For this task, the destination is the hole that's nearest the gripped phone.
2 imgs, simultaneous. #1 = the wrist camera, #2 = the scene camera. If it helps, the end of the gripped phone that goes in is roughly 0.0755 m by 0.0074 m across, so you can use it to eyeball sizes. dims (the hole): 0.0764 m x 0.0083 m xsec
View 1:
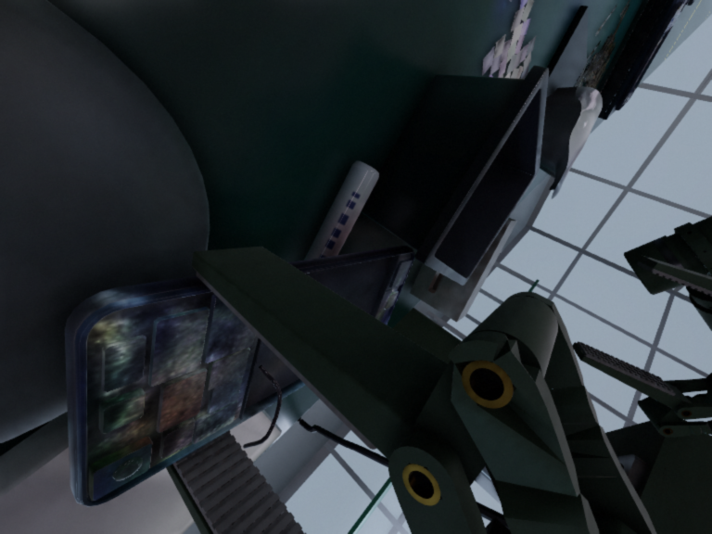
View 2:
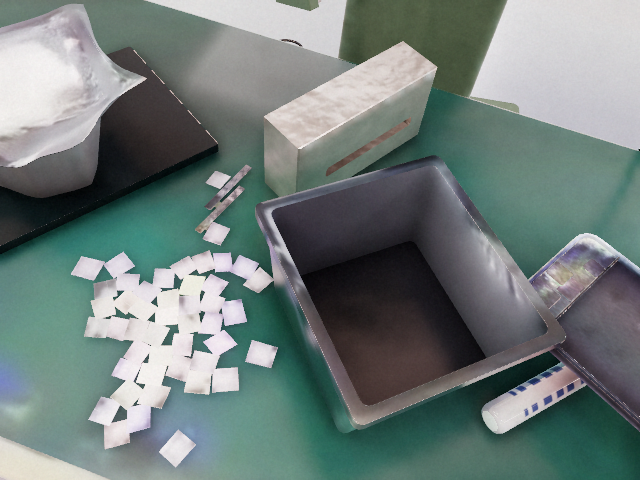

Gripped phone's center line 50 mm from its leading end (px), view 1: (350,313)
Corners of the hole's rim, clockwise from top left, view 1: (458,226), (465,229), (434,294), (427,290)
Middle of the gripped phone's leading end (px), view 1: (394,295)
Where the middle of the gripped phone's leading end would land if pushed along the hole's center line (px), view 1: (458,272)
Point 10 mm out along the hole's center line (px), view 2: (380,155)
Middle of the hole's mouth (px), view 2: (370,145)
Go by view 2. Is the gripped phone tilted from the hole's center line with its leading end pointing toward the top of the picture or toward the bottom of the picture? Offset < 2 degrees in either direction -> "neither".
neither
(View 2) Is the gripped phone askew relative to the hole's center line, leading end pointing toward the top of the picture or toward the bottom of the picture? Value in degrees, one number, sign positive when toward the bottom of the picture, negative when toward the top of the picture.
+1
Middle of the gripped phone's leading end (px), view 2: (544,265)
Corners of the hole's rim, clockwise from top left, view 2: (326,168), (412,116), (409,124), (325,177)
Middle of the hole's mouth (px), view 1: (445,261)
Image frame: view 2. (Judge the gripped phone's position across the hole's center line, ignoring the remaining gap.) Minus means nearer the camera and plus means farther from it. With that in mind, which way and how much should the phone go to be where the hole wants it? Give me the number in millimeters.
+11.5 mm
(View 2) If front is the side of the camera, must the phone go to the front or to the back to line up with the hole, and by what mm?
To the back, 11.5 mm.
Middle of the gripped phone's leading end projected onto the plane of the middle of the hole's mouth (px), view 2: (378,124)
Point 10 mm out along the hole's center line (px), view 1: (441,262)
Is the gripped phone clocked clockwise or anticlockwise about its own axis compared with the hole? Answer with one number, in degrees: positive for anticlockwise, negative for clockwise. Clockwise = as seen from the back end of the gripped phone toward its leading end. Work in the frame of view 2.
+1
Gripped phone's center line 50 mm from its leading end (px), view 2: (623,330)
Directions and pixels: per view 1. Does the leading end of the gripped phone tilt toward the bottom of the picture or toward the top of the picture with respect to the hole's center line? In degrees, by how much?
Up, 1 degree
